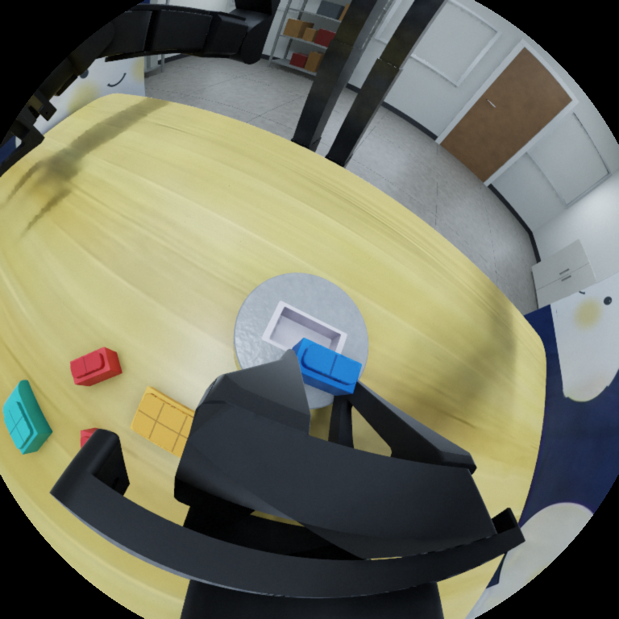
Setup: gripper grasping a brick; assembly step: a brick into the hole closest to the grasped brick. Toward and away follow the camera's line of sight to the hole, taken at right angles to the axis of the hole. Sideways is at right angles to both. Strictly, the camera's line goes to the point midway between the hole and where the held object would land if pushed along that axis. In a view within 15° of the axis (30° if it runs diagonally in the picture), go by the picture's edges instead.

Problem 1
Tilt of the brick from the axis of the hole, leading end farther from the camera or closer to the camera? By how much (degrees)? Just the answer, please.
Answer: 2° closer
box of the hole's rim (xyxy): [268, 306, 341, 367]
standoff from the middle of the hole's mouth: 4 mm
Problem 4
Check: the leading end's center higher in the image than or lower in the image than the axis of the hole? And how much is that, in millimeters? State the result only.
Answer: 19 mm lower
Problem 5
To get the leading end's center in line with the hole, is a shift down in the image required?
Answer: no
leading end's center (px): (314, 371)
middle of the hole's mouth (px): (306, 336)
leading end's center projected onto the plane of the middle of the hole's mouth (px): (312, 372)
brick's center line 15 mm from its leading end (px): (325, 367)
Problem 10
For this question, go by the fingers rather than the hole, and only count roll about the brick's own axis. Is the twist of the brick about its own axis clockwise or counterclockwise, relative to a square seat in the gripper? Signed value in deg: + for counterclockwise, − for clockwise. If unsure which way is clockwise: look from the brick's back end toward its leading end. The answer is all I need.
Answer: 0
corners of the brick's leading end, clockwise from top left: (292, 346), (344, 369), (336, 396), (281, 373)
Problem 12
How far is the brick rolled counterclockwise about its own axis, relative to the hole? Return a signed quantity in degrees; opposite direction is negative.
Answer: 1
